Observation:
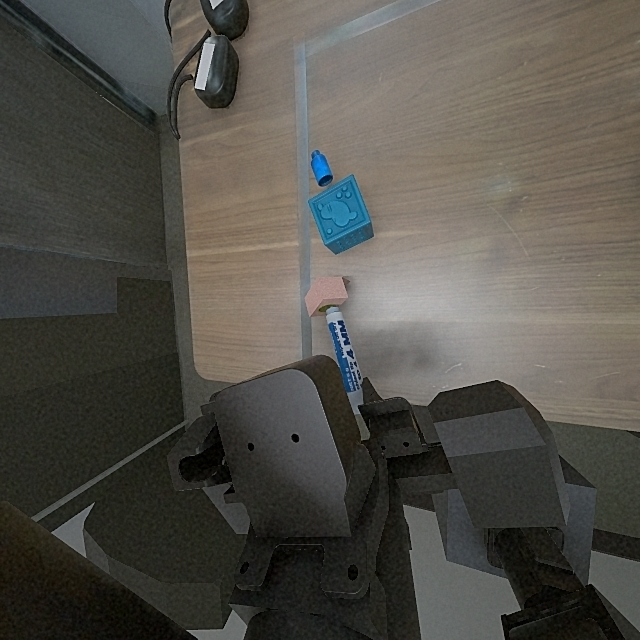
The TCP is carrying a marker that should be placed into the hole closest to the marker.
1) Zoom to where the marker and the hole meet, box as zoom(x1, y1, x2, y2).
zoom(290, 260, 390, 360)
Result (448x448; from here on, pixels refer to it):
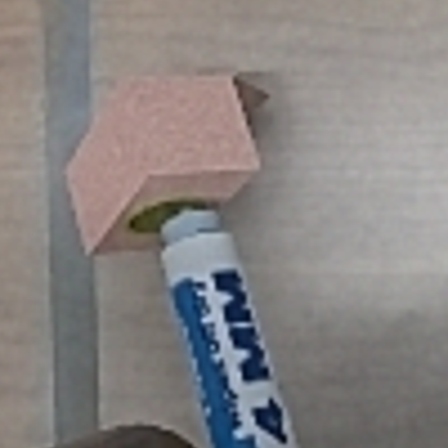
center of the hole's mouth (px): (165,216)
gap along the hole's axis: 4.3 mm
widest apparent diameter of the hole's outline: 75 px
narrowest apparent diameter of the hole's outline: 27 px
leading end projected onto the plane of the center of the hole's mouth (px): (180,191)

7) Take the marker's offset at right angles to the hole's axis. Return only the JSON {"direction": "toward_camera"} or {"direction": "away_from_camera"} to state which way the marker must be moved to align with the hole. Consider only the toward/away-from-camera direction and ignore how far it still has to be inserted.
{"direction": "away_from_camera"}

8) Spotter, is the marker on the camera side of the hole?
Yes
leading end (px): (185,208)
